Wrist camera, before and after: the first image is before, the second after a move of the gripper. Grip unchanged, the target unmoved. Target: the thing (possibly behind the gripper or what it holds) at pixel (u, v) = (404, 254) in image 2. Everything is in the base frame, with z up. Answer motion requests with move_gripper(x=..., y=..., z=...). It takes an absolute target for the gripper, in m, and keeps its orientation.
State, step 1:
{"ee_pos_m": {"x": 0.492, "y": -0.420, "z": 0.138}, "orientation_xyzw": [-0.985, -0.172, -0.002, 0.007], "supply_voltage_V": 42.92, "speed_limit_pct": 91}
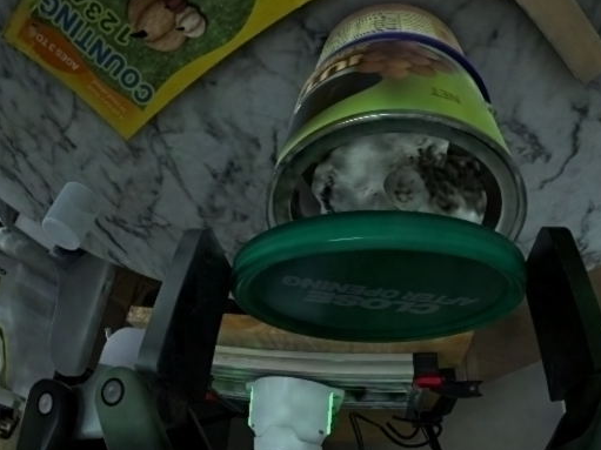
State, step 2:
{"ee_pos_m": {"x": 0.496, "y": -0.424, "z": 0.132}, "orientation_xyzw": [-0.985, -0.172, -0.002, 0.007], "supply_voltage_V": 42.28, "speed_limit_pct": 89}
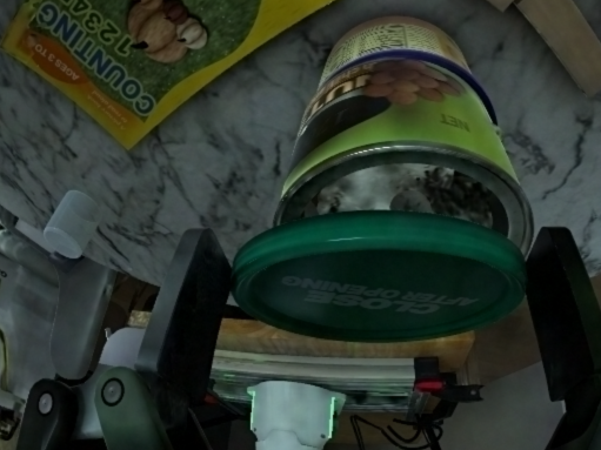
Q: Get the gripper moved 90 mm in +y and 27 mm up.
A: move_gripper(x=0.496, y=-0.334, z=0.159)
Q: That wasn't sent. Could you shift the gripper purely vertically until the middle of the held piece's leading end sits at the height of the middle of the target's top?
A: move_gripper(x=0.496, y=-0.424, z=0.120)
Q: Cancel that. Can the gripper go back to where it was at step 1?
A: move_gripper(x=0.492, y=-0.420, z=0.138)
